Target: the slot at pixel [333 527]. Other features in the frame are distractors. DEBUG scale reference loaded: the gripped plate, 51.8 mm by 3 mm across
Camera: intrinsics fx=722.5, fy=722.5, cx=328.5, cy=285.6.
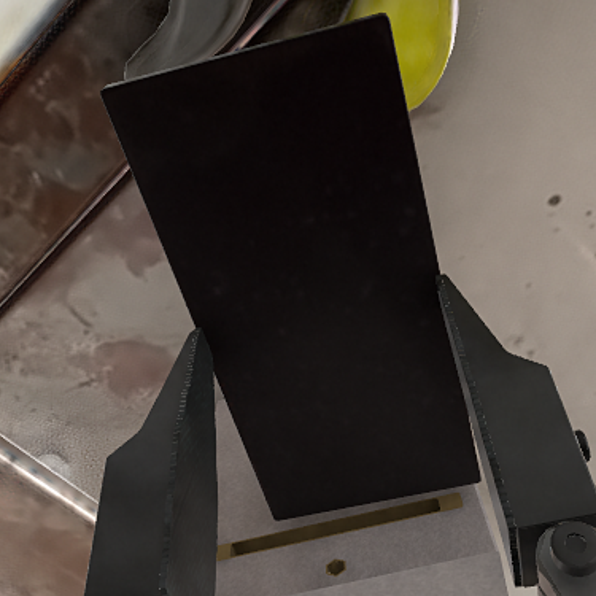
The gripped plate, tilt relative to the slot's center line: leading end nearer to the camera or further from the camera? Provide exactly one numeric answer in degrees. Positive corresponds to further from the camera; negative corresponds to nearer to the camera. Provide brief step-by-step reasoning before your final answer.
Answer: If it were straight, the gripped plate would be seen about 50° from end-on
It's seen about 44° from end-on
Its tail end leans 50 - 44 = 6° nearer to the camera, so its leading end points further from the camera
Answer: 6
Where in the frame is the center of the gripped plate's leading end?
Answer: x=376, y=498
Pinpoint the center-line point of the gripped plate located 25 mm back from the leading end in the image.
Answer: x=353, y=422
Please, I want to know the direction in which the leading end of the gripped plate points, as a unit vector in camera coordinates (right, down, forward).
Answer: [0.24, 0.84, 0.49]
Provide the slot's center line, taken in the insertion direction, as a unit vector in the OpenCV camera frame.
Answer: [0.25, 0.88, 0.40]
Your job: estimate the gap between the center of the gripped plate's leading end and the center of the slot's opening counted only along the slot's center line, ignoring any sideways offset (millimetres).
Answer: 4.8 mm
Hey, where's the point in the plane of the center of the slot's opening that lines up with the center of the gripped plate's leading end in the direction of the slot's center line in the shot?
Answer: x=380, y=513
